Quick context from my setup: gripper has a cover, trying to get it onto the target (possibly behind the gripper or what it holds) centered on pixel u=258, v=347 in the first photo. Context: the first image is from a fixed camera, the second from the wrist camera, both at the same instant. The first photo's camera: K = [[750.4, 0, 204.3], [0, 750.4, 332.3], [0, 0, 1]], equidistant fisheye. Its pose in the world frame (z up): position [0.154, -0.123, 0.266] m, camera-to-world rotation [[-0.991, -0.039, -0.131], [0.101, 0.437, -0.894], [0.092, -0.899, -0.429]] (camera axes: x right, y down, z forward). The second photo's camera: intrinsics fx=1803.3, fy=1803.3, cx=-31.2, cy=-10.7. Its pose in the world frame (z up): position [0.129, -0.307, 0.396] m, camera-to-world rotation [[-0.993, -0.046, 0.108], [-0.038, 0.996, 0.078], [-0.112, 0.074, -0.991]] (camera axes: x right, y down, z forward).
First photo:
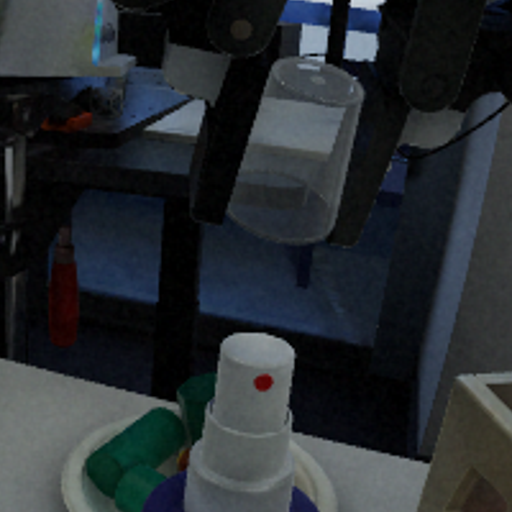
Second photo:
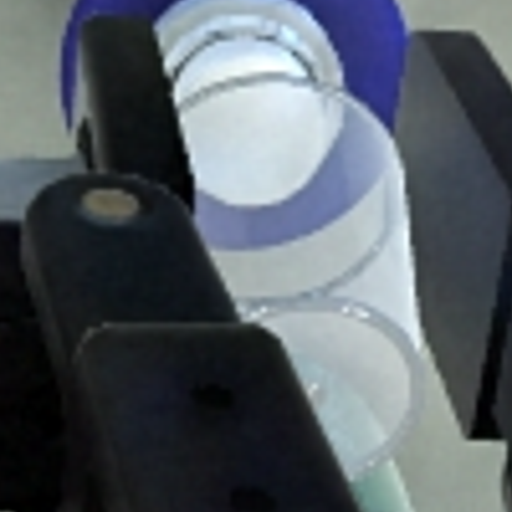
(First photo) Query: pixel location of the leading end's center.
[277, 206]
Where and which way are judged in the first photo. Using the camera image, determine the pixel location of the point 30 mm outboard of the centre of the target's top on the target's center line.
[274, 224]
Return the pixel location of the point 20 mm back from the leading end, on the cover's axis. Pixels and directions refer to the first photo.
[302, 128]
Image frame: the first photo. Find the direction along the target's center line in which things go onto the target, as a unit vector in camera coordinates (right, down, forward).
[-0.09, 0.90, 0.43]
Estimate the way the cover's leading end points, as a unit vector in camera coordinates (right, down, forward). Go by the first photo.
[-0.20, 0.69, 0.70]
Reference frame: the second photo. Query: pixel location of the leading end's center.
[265, 191]
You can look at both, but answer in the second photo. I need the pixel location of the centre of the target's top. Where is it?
[250, 131]
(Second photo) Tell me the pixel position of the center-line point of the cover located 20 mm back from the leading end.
[290, 313]
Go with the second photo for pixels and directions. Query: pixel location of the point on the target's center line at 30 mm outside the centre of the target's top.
[263, 178]
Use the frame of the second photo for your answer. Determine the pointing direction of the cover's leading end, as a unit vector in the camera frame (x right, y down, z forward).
[0.04, -0.42, 0.91]
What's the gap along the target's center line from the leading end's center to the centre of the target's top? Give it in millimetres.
34.4 mm
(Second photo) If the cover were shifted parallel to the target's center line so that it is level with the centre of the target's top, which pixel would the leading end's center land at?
[250, 135]
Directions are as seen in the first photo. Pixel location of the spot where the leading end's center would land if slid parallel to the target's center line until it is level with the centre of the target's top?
[258, 348]
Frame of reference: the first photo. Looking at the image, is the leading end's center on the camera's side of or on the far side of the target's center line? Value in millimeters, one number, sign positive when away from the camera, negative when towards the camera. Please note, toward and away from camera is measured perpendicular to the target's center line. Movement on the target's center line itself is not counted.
-0.5
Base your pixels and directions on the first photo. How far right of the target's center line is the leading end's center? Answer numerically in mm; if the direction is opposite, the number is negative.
0.1
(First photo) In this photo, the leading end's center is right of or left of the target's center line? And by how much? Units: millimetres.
0.1 mm right
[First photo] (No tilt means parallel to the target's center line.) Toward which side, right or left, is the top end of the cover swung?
right
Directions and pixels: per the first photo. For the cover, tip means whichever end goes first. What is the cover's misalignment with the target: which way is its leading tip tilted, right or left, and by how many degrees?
Left, 9 degrees
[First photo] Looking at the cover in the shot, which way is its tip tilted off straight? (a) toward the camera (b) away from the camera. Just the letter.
b
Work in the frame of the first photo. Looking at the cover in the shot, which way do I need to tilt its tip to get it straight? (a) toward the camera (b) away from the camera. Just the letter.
a
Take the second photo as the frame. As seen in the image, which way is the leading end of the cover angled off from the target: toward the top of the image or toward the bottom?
top
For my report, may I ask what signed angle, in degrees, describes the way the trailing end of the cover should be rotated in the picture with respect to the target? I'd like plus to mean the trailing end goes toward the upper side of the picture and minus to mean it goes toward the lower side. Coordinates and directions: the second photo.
+20°
